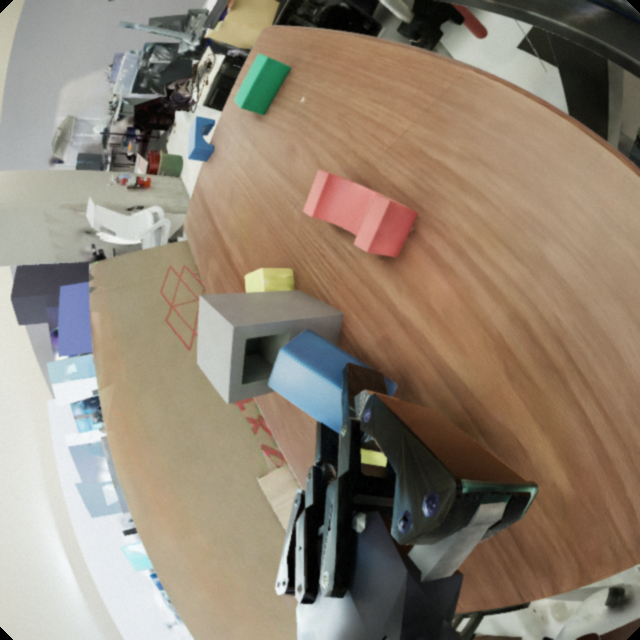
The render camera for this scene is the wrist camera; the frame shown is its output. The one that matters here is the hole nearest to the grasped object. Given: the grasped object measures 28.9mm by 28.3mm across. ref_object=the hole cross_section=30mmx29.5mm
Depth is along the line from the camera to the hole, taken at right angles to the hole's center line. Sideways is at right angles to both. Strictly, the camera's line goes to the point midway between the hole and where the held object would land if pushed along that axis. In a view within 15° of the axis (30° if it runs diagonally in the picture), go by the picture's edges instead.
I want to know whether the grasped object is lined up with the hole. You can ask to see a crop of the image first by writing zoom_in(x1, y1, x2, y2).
zoom_in(170, 260, 350, 440)
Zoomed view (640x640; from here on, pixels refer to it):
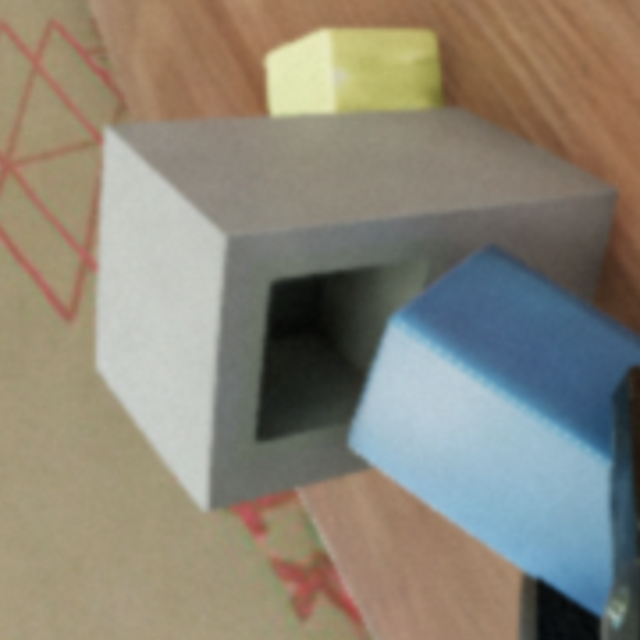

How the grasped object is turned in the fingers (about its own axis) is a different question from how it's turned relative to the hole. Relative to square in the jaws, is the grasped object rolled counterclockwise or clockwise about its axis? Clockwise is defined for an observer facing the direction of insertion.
counterclockwise

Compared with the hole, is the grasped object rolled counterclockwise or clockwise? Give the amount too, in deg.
counterclockwise, 5 deg

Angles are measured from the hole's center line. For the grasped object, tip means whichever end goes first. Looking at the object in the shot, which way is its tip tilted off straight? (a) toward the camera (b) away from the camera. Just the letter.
a
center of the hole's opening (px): x=342, y=350
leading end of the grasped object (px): x=416, y=340
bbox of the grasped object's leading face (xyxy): [343, 237, 489, 445]
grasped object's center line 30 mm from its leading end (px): x=576, y=447
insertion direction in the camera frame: [-0.65, -0.38, 0.66]
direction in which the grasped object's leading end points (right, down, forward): [-0.82, -0.51, 0.25]
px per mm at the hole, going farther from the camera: 4.4
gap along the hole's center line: 11.3 mm
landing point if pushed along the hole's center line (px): x=377, y=309
